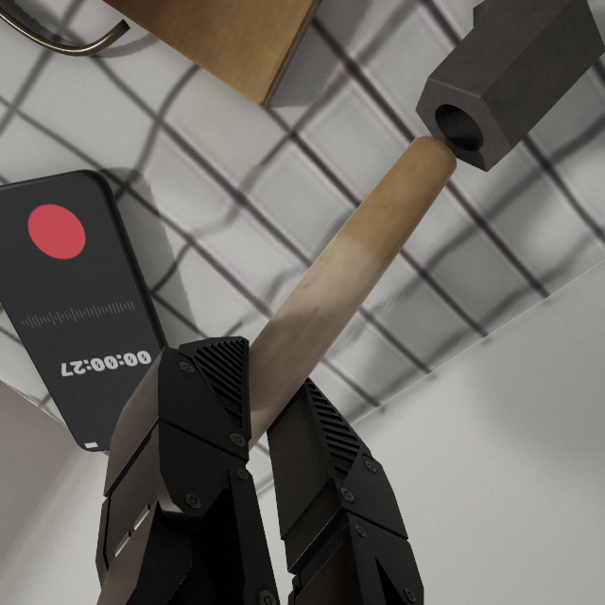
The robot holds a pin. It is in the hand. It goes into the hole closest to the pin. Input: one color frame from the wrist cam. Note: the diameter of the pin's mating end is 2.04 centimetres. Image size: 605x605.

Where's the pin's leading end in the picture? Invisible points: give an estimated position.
(440, 146)
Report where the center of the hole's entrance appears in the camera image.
(458, 128)
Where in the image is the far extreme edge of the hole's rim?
(448, 139)
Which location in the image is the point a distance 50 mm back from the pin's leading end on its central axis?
(354, 261)
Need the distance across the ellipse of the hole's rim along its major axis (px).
60 px
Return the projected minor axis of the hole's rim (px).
32 px
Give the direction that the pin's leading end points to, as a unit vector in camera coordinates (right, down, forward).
[0.59, -0.79, -0.19]
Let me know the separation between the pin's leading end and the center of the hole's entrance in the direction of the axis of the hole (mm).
9 mm
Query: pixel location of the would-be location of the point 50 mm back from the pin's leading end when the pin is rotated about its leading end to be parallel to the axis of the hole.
(343, 250)
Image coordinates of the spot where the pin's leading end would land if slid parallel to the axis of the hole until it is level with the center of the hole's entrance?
(458, 128)
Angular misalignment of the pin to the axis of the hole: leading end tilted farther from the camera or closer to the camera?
Closer
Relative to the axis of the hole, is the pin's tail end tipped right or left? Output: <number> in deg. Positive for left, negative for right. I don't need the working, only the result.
-6
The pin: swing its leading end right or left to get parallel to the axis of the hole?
Right
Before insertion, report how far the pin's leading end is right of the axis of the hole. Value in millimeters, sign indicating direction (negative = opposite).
0
